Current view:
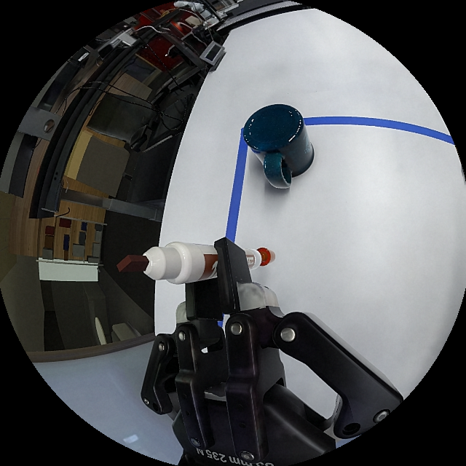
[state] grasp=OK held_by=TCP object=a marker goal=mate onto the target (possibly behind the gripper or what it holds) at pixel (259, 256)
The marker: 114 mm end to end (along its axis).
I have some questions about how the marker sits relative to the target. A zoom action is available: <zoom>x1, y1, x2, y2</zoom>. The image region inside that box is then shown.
<zoom>220, 210, 320, 310</zoom>
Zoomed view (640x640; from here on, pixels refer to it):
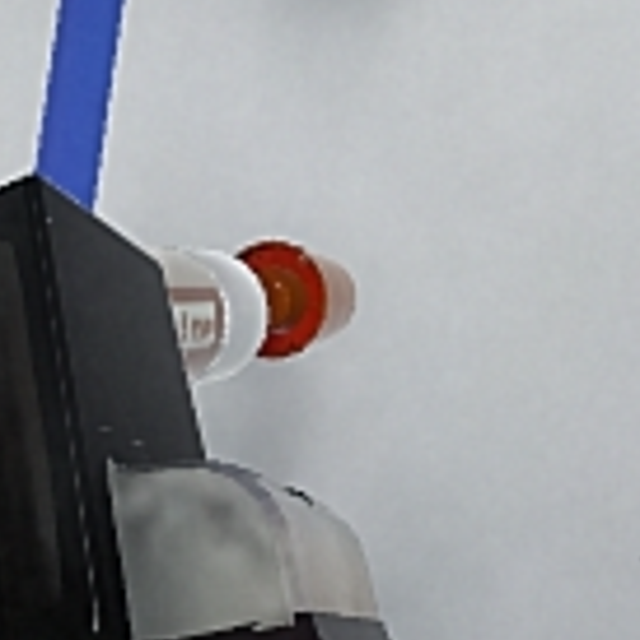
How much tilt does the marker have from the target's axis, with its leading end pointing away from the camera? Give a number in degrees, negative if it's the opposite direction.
6
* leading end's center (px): [205, 315]
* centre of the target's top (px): [256, 300]
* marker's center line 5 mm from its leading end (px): [192, 316]
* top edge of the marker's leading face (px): [202, 250]
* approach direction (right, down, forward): [0.53, 0.12, 0.84]
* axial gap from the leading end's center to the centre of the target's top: 18.5 mm
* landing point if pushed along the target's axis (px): [257, 312]
